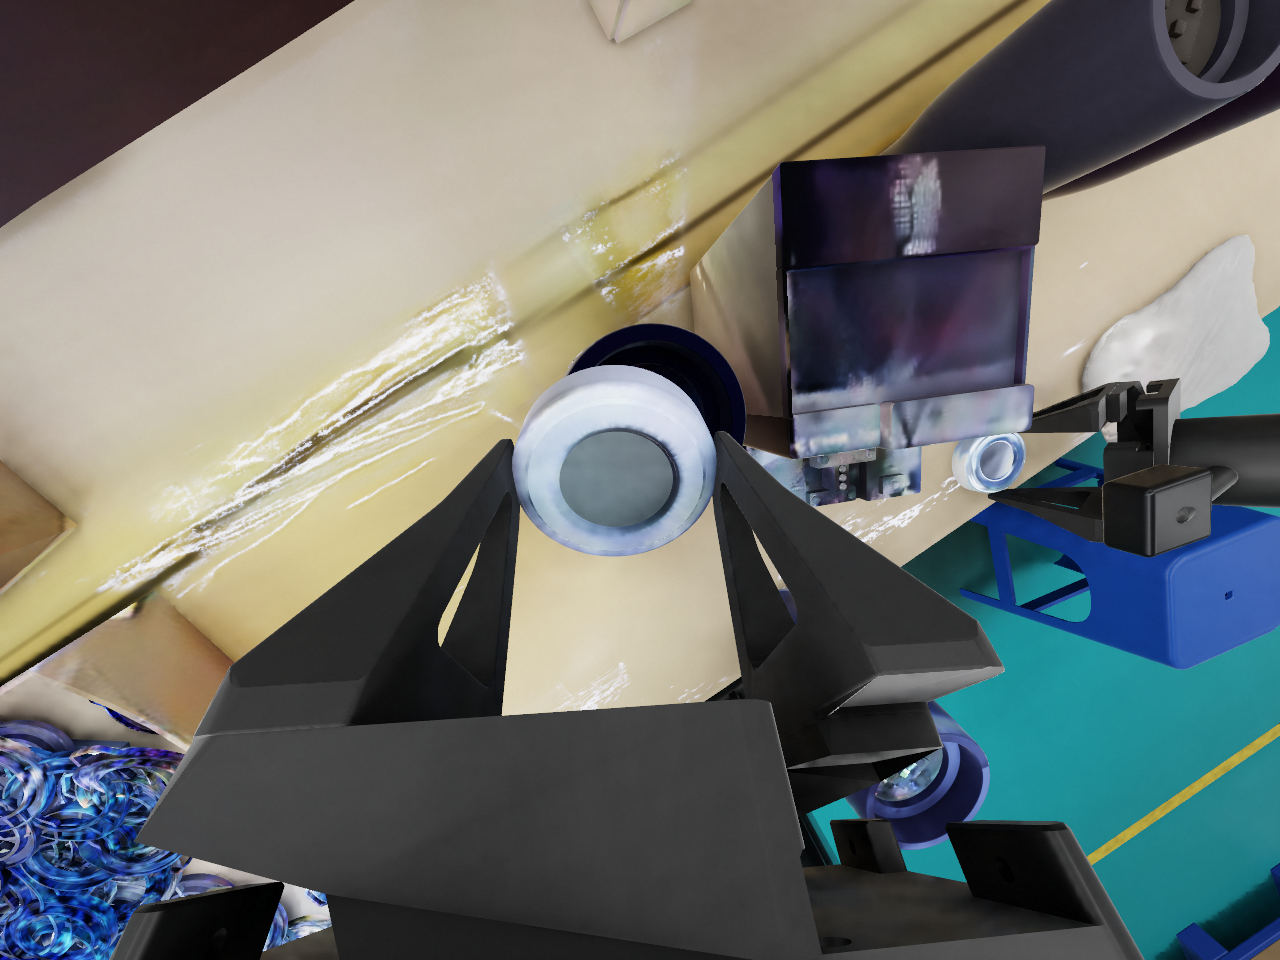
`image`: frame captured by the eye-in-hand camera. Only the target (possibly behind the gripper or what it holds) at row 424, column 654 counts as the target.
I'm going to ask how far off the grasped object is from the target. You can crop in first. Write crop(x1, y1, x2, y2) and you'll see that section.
crop(340, 230, 810, 700)
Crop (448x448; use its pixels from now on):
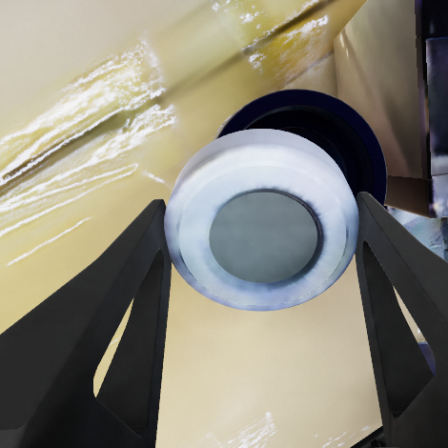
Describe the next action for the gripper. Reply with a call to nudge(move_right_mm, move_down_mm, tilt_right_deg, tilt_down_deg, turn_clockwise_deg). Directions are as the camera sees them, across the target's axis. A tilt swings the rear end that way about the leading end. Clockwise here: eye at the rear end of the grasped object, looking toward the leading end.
nudge(17.0, -8.7, 3, -22, 0)
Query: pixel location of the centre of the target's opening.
(299, 185)
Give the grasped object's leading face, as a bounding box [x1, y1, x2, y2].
[171, 128, 350, 286]
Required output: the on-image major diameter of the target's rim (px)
155 px
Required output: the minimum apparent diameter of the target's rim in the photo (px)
150 px
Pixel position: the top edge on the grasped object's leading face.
(262, 128)
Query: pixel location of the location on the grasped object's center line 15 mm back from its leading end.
(263, 242)
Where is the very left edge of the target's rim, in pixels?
(221, 186)
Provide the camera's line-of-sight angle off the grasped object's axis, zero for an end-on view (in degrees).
29.8°
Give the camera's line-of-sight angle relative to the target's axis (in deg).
10.2°
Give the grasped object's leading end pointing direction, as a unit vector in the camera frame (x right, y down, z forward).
[-0.07, -0.54, 0.84]
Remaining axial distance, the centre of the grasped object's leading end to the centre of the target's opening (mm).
Unclear when looking along the axis: roughly 18 to 35 mm. A look from the side would help.
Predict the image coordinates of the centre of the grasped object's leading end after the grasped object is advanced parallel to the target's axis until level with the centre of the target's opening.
(257, 208)
